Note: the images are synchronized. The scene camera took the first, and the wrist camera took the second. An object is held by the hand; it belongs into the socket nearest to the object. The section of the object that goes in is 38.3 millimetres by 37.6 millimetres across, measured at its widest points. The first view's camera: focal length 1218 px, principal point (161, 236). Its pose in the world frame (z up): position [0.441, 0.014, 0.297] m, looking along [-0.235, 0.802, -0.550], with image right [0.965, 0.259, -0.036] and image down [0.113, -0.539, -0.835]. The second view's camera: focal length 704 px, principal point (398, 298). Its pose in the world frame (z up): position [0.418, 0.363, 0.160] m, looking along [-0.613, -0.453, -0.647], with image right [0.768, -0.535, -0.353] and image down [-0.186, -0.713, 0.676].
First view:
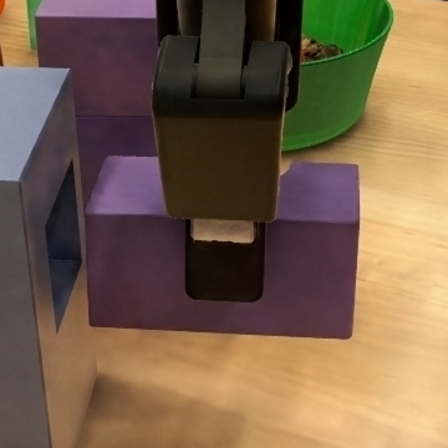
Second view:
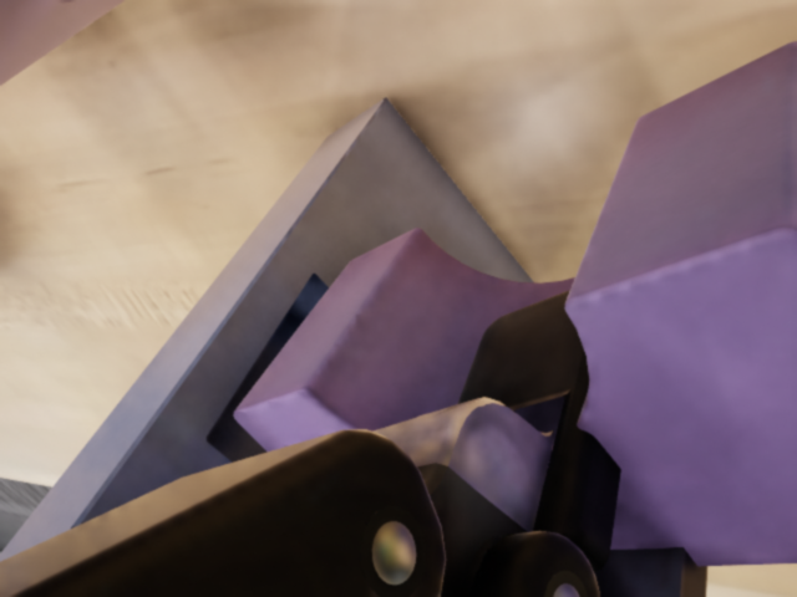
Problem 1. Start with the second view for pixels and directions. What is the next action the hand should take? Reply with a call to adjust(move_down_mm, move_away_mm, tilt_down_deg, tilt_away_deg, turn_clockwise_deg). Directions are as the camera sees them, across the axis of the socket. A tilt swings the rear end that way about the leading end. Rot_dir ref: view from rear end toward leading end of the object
adjust(0.0, 2.1, 1, 0, -5)

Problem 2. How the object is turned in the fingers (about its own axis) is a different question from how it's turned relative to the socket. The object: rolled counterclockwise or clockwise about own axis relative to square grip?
Clockwise

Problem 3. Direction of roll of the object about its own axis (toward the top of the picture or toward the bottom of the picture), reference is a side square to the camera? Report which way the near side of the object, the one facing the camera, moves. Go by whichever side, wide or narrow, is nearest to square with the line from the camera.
Down
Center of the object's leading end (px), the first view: (96, 239)
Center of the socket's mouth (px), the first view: (64, 245)
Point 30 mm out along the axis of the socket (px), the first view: (164, 250)
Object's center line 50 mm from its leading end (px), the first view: (265, 247)
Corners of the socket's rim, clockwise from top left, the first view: (72, 156), (82, 262), (56, 336), (44, 225)
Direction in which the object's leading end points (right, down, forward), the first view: [-0.99, -0.04, 0.12]
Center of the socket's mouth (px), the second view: (338, 416)
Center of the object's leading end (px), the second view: (365, 409)
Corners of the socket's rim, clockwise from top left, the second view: (313, 271), (436, 399), (365, 573), (204, 439)
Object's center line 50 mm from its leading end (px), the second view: (635, 336)
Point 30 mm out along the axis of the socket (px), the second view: (465, 384)
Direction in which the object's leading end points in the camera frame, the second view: [-0.69, 0.28, 0.67]
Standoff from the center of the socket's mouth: 0.0094 m
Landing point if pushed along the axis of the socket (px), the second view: (330, 418)
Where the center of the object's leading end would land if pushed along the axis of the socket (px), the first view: (65, 238)
